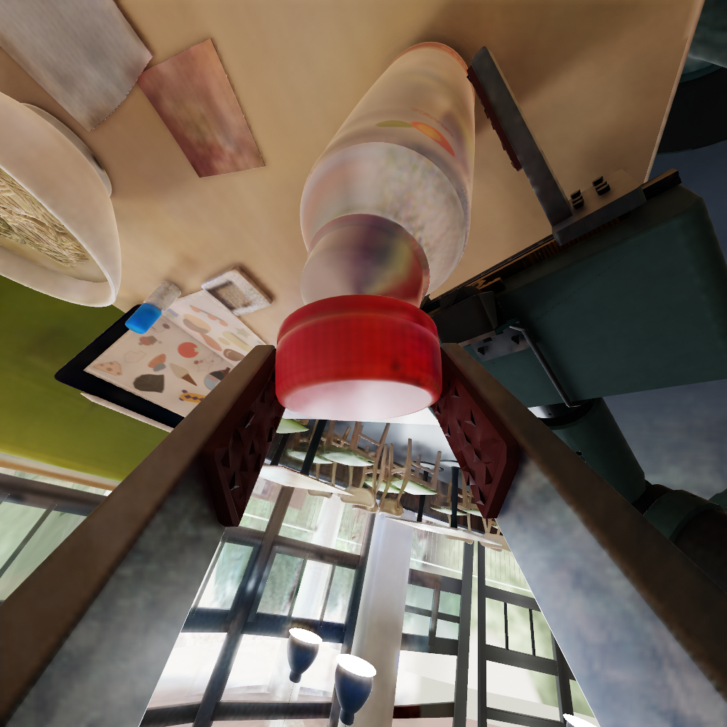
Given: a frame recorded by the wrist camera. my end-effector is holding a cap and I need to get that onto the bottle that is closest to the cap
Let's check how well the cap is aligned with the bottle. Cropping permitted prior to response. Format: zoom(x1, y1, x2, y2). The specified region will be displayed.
zoom(270, 150, 550, 430)
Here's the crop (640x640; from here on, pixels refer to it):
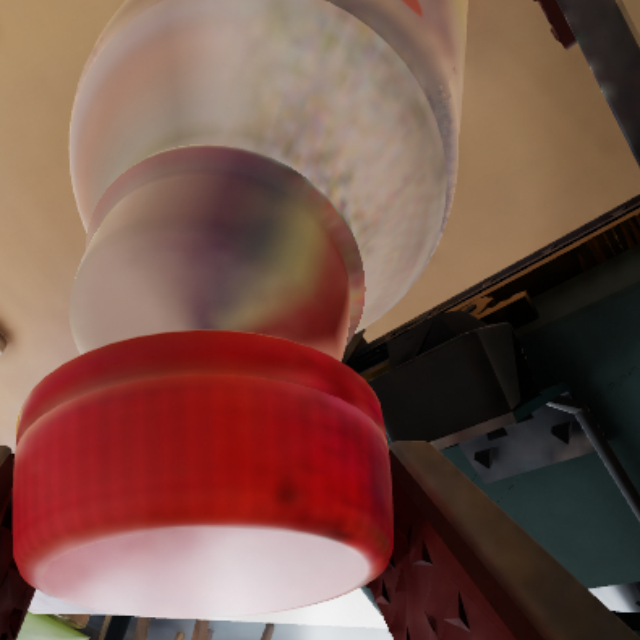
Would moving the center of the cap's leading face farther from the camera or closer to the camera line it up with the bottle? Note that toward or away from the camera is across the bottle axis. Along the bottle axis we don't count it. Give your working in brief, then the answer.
Leading end at x=202, y=440, bottle at x=199, y=353
Gap along the axis ≈ 13.7 mm
Pushed straight on, it lands at x=227, y=358
Its miss has a component of 4.7 px closer to the camera
Scale that way ≈ 5.4 px/mm
Offset = 4.7 / 5.4 = 0.9 mm
So: farther
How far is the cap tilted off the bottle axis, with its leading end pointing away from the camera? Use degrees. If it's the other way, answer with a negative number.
-5
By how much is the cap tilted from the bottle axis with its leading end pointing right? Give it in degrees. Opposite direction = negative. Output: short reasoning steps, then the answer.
Leading end at x=202, y=440
10 mm back along its center line: x=203, y=519
If it were straight, that would be at x=180, y=511
The difference has a component of 25.5 px right
At about 9.08 px/mm, that's 25.5 / 9.08 = 2.8 mm
Its tail end leans asin(2.8 / 10) = 16° that way, so its leading end points left
So: -16
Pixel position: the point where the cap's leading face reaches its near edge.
x=250, y=328
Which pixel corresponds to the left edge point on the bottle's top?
x=66, y=308
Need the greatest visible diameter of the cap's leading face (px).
361 px
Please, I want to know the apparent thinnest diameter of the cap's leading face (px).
179 px
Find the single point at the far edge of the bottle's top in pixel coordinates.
x=176, y=431
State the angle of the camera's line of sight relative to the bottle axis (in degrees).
47 degrees
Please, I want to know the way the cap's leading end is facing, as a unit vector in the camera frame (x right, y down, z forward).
[-0.03, -0.91, 0.41]
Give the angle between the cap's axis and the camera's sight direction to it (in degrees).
61 degrees
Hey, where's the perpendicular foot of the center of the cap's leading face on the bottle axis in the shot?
x=171, y=434
